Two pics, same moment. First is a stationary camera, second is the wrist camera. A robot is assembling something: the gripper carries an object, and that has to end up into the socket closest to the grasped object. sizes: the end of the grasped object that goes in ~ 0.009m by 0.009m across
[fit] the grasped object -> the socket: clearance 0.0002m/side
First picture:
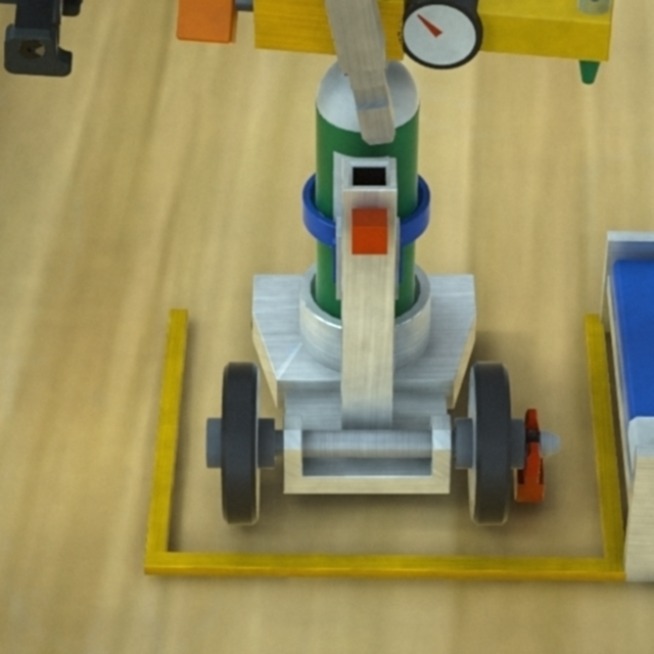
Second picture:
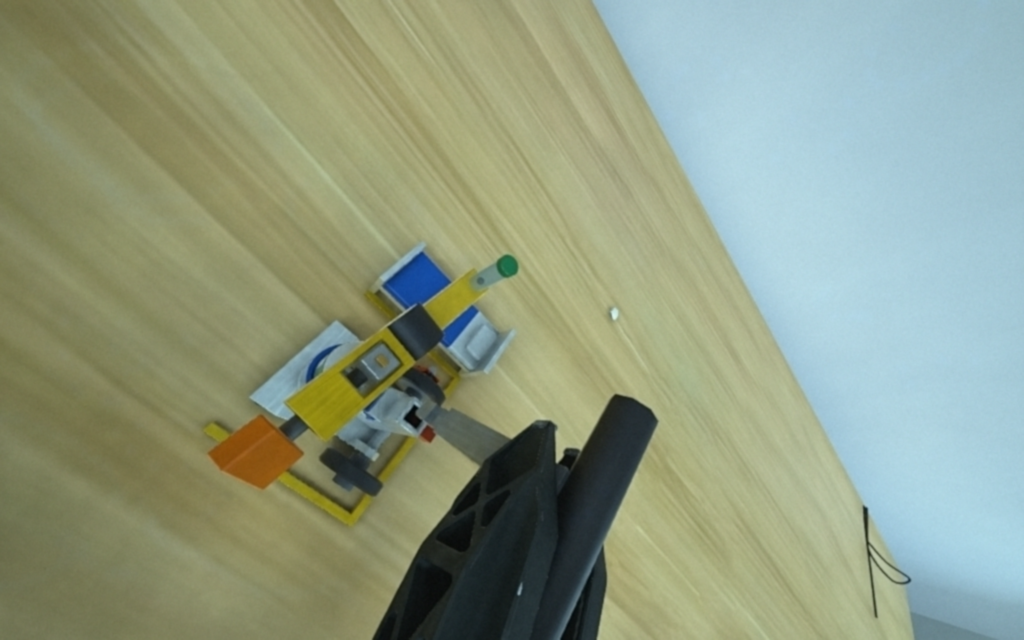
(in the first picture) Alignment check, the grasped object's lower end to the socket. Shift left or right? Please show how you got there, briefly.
Leading end at [380, 136], socket at [369, 173]
Gap along the axis ≈ 11.3 mm
Pushed straight in, it lands at [380, 169]
Its miss has a component of 10.6 px right
Scale that way ≈ 3.62 px/mm
Offset = 10.6 / 3.62 = 2.9 mm
Final answer: Left
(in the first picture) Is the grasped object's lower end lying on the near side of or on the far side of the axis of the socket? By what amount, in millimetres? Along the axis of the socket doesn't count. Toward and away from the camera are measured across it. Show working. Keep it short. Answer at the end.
The first picture: leading end at [380, 136], socket at [369, 173]
The second picture: leading end at [424, 409], socket at [416, 416]
Let g be the gap along the axis, d the offset away from the first picture's camera, and s the offset to the right in the first picture
s ≈ 2.9 mm
In the first picture it looks 10.3 mm out along the axis: 0.8 g + 0.6 d = 10.3
In the second picture it looks 3.7 mm out along the axis: 0.35 g - 0.79 d + 0.51 s = 3.7
Solving: g = 11.2 mm, d = 2.2 mm
Final answer: 2.2 mm to the far side
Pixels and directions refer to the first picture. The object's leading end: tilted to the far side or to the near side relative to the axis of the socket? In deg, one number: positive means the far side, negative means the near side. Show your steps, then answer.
Leading end at [380, 136]
30 mm back along its center line: [363, 56]
If it were straight, that would be at [382, 44]
The difference has a component of 9.8 px to the near side
At about 2.14 px/mm, that's 9.8 / 2.14 = 4.6 mm
Its rear end leans asin(4.6 / 30) = 9° that way, so its leading end points to the far side
Final answer: 9
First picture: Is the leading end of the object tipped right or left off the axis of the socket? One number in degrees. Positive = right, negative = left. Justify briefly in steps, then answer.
Leading end at [380, 136]
30 mm back along its center line: [363, 56]
If it were straight, that would be at [382, 44]
The difference has a component of 18.6 px left
At about 3.77 px/mm, that's 18.6 / 3.77 = 4.9 mm
Its rear end leans asin(4.9 / 30) = 9° that way, so its leading end points right
Final answer: 9
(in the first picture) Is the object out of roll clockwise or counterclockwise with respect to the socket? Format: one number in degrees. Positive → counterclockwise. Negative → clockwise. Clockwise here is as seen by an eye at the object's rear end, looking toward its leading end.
0
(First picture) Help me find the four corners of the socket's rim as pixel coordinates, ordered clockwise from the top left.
[350, 162], [387, 162], [388, 184], [350, 184]
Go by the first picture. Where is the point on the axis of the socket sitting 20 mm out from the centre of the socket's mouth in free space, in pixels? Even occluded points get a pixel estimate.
[370, 114]
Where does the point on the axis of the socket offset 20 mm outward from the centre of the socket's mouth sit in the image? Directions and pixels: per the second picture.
[430, 417]
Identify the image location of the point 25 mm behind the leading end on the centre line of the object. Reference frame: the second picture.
[446, 423]
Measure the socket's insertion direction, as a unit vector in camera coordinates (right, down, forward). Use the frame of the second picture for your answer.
[-0.59, 0.21, 0.78]
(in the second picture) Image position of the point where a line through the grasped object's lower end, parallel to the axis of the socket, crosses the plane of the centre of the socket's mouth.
[416, 409]
